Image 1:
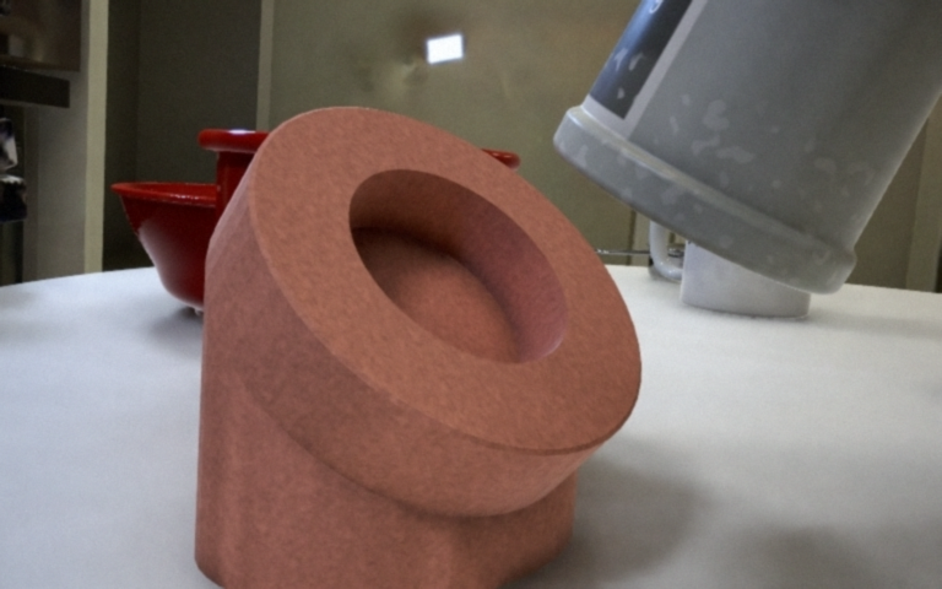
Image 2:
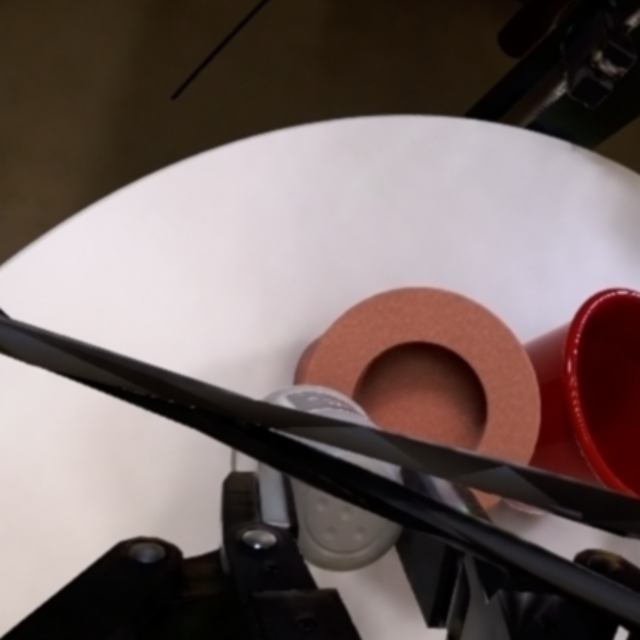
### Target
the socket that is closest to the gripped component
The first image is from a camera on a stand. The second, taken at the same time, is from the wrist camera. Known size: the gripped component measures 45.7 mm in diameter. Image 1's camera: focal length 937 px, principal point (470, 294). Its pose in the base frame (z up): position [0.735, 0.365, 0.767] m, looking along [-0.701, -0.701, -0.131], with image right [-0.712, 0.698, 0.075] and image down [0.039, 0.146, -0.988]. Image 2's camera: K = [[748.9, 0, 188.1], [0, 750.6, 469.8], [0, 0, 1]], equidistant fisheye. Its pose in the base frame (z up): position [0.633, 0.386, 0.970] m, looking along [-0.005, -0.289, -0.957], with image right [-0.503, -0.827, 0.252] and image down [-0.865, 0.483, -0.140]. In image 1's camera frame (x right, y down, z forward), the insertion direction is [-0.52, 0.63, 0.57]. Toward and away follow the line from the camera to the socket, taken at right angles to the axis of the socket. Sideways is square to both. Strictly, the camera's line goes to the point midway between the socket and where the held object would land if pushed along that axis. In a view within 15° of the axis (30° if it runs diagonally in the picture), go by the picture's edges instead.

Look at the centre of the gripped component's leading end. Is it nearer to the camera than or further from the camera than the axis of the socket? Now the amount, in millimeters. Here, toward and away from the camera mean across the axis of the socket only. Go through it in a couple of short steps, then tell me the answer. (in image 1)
Leading end at (690, 215), socket at (463, 260)
Gap along the axis ≈ 46.3 mm
Pushed straight in, it lands at (514, 398)
Its miss has a component of 70.2 px nearer to the camera
Scale that way ≈ 3.16 px/mm
Offset = 70.2 / 3.16 = 22.2 mm
=> Nearer, 22.2 mm

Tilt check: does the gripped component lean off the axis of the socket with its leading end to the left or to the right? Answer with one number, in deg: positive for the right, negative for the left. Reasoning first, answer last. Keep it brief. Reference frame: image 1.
Leading end at (690, 215)
30 mm back along its center line: (801, 22)
If it were straight, that would be at (845, 54)
The difference has a component of 50.4 px to the left
At about 7.64 px/mm, that's 50.4 / 7.64 = 6.6 mm
Its rear end leans asin(6.6 / 30) = 13° that way, so its leading end points to the right
=> 13

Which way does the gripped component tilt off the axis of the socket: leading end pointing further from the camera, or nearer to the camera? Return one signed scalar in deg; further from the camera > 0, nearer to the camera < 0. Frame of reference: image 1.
-16

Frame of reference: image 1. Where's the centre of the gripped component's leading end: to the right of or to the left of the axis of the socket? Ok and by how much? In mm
Right, 23.6 mm
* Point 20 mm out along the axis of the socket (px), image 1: (520, 188)
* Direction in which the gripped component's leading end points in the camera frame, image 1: [-0.43, 0.85, 0.31]
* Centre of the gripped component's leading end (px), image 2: (305, 459)
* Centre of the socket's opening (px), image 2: (418, 411)
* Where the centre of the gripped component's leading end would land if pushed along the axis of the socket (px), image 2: (333, 433)
